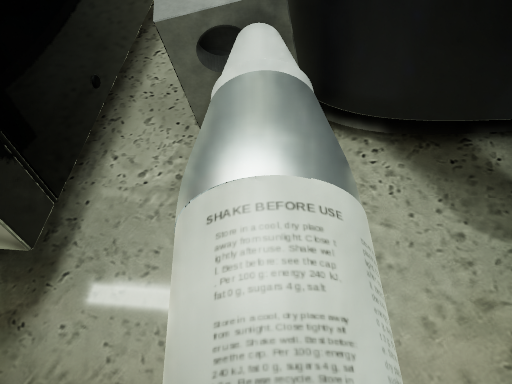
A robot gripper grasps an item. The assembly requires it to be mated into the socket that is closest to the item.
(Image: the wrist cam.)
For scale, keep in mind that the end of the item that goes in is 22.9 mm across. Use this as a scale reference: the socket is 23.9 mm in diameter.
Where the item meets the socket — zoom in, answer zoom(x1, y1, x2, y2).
zoom(160, 0, 370, 210)
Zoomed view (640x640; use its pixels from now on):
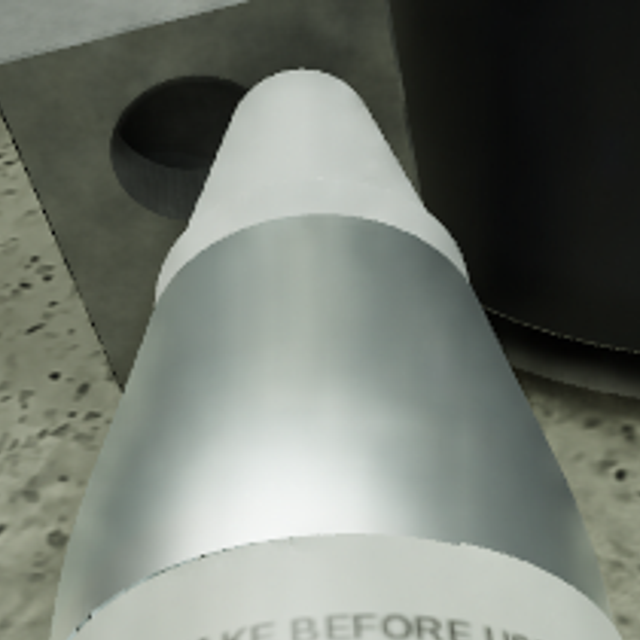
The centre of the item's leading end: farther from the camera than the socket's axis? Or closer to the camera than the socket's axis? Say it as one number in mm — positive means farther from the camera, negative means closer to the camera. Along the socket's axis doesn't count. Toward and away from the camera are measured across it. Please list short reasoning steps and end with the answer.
Leading end at (299, 120), socket at (196, 151)
Gap along the axis ≈ 5.8 mm
Pushed straight in, it lands at (295, 94)
Its miss has a component of 42.0 px closer to the camera
Scale that way ≈ 6.33 px/mm
Offset = 42.0 / 6.33 = 6.6 mm
Answer: -6.6
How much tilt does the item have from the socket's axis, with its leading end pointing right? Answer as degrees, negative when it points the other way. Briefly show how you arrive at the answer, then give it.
Leading end at (299, 120)
50 mm back along its center line: (316, 387)
If it were straight, that would be at (348, 384)
The difference has a component of 31.6 px left
At about 9.0 px/mm, that's 31.6 / 9.0 = 3.5 mm
Its back end leans asin(3.5 / 50) = 4° that way, so its leading end points right
Answer: 4
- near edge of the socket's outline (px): (183, 75)
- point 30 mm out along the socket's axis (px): (212, 295)
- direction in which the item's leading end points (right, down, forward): [-0.03, -0.79, 0.61]
